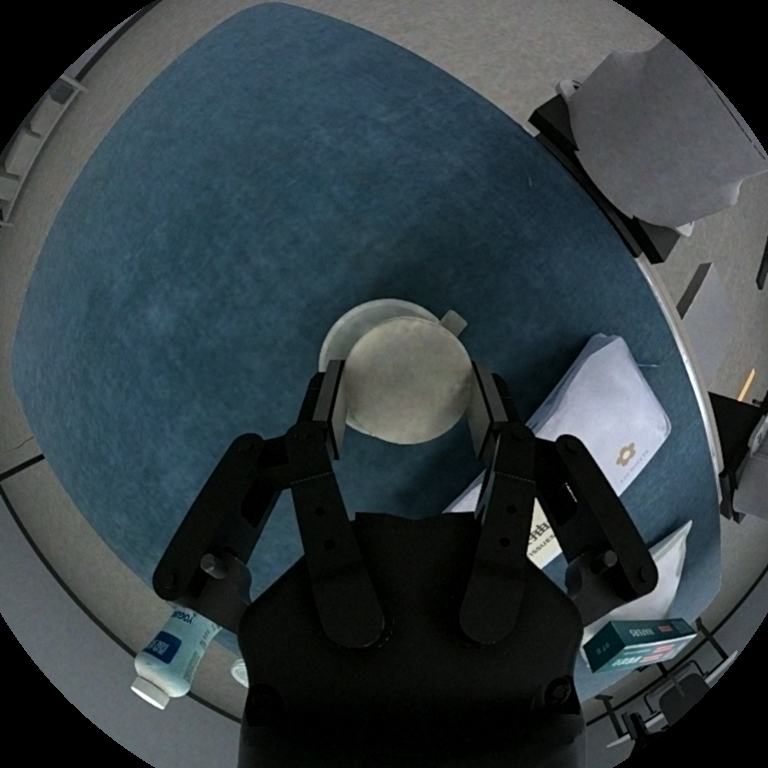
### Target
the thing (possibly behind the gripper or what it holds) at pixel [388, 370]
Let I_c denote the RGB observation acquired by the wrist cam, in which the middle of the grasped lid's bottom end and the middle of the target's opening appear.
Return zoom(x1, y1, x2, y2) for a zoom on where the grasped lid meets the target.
zoom(230, 210, 550, 530)
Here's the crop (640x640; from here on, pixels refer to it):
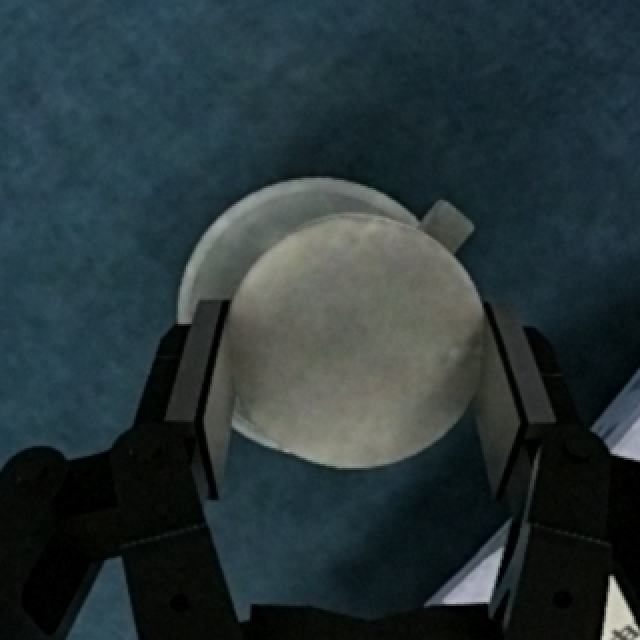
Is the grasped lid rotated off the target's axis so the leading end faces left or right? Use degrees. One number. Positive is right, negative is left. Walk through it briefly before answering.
Leading end at (353, 326)
10 mm back along its center line: (355, 338)
If it were straight, that would be at (354, 333)
The difference has a component of 0.5 px right
At about 4.61 px/mm, that's 0.5 / 4.61 = 0.1 mm
Its back end leans asin(0.1 / 10) = 1° that way, so its leading end points left
=> -1
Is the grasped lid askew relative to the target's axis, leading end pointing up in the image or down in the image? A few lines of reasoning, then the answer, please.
Leading end at (353, 326)
10 mm back along its center line: (355, 338)
If it were straight, that would be at (354, 333)
The difference has a component of 5.2 px down in the image
At about 4.56 px/mm, that's 5.2 / 4.56 = 1.1 mm
Its back end leans asin(1.1 / 10) = 6° that way, so its leading end points up in the image
=> up
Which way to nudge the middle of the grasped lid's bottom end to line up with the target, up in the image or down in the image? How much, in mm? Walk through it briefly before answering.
Leading end at (353, 326), target at (316, 321)
Gap along the axis ≈ 14.8 mm
Pushed straight in, it lands at (351, 318)
Its miss has a component of 3.7 px up in the image
Scale that way ≈ 3.86 px/mm
Offset = 3.7 / 3.86 = 1.0 mm
=> down, 1.0 mm
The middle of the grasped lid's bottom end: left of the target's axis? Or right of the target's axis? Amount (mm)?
right, 9.1 mm
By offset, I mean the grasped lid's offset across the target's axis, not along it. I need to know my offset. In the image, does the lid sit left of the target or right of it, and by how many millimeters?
Right of it, 9.1 mm
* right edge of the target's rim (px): (447, 322)
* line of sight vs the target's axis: 8 degrees
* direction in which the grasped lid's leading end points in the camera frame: [0.03, -0.29, 0.96]
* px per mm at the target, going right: 3.9
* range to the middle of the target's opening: 15.8 cm
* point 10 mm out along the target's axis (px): (315, 327)
